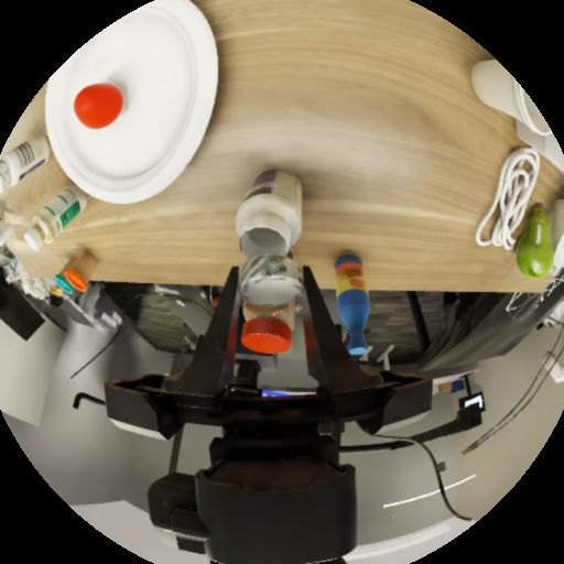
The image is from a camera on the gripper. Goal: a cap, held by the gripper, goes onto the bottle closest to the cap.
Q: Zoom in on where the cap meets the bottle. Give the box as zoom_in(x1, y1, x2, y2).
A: zoom_in(230, 200, 350, 320)
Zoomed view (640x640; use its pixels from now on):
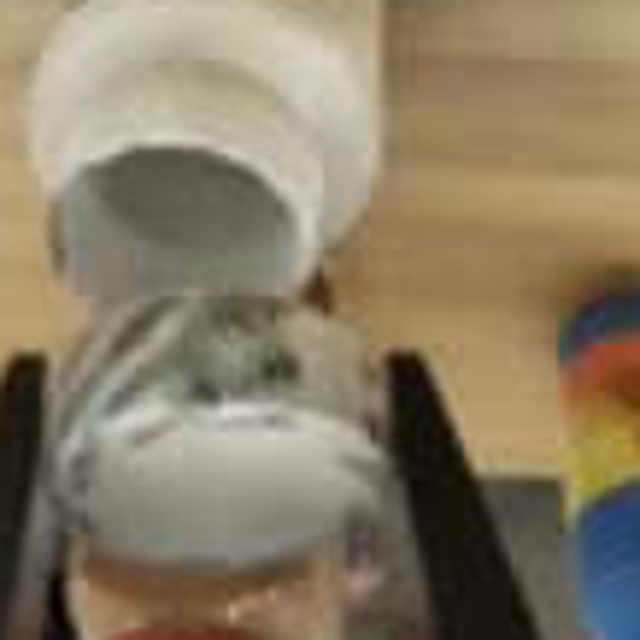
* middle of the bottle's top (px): [179, 246]
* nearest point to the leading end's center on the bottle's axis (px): [170, 288]
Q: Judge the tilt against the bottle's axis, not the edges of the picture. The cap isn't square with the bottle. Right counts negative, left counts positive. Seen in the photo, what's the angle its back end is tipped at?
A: -9°
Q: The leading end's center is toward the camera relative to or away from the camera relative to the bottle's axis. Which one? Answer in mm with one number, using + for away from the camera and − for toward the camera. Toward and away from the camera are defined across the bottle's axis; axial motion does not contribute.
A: 12.8
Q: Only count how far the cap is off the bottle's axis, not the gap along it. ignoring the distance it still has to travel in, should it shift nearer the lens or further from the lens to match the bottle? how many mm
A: nearer the lens, 12.8 mm
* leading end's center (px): [213, 378]
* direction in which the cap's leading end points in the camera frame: [-0.05, -0.87, 0.50]
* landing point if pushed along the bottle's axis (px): [220, 336]
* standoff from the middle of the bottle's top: 7.2 mm
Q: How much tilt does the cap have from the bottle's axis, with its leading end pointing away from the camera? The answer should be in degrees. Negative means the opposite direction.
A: -10
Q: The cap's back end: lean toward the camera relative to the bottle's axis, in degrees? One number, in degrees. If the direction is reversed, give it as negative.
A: -10
